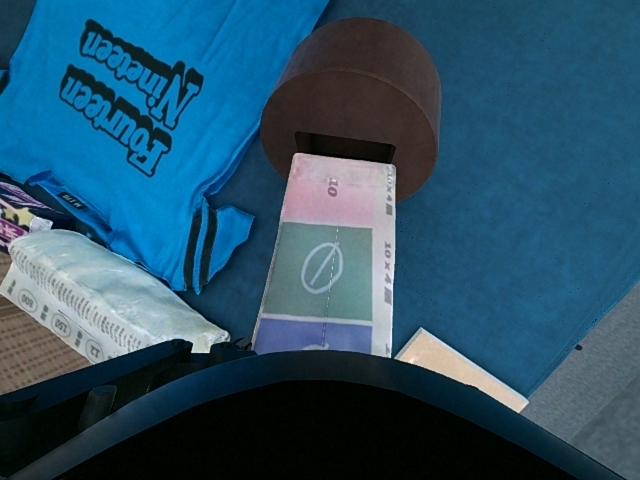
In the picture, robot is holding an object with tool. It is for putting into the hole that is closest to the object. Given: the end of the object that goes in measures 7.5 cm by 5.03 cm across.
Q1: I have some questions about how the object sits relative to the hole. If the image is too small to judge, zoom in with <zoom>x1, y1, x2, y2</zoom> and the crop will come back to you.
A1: <zoom>190, 70, 580, 460</zoom>
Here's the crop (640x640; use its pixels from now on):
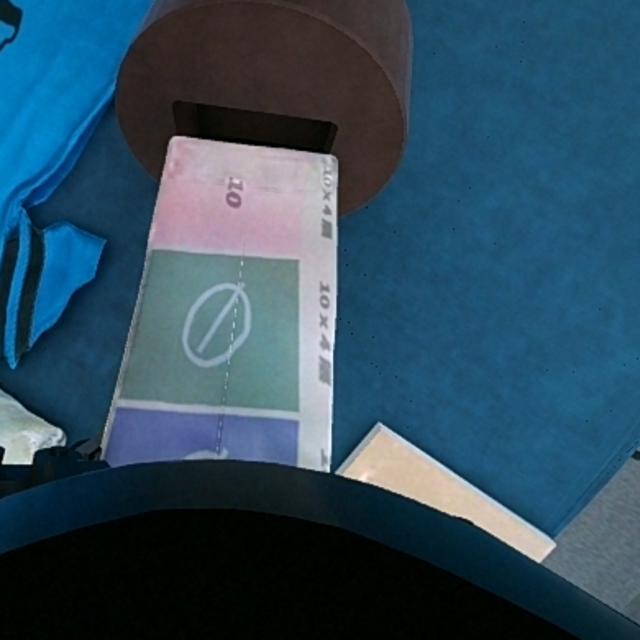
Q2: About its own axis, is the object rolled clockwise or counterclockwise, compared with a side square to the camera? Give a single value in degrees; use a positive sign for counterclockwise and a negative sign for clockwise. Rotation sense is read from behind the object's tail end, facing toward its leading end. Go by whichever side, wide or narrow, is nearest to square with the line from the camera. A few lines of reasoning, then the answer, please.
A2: Across its leading end, its midline runs from (176, 166) to (319, 186)
Square to the camera, that would run from (176, 169) to (321, 183)
So it's rolled about 3° clockwise
Answer: -3
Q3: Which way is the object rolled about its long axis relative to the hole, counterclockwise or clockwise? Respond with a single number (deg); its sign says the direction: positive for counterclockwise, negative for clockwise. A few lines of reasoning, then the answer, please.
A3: Across its leading end, its midline runs from (176, 166) to (319, 186)
Matched to the hole, that would run from (177, 171) to (321, 181)
So it's rolled about 6° clockwise
Answer: -6
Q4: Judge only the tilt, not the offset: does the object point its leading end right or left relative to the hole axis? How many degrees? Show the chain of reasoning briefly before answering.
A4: Leading end at (247, 176)
50 mm back along its center line: (237, 268)
If it were straight, that would be at (224, 265)
The difference has a component of 13.1 px right
At about 2.24 px/mm, that's 13.1 / 2.24 = 5.8 mm
Its tail end leans asin(5.8 / 50) = 7° that way, so its leading end points left
Answer: left, 7 degrees
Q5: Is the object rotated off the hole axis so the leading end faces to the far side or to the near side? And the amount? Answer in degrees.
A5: 0 degrees
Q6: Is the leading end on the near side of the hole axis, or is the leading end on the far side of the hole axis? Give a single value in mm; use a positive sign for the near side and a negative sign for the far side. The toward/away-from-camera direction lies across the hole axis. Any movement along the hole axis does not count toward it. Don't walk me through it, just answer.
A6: -1.0
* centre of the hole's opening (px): (249, 153)
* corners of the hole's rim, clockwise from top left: (169, 99), (340, 123), (315, 197), (184, 174)
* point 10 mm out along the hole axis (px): (245, 168)
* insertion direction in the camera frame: [0.25, -0.90, 0.36]
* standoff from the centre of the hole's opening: 13.4 mm
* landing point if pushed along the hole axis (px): (253, 155)
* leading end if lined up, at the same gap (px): (243, 174)
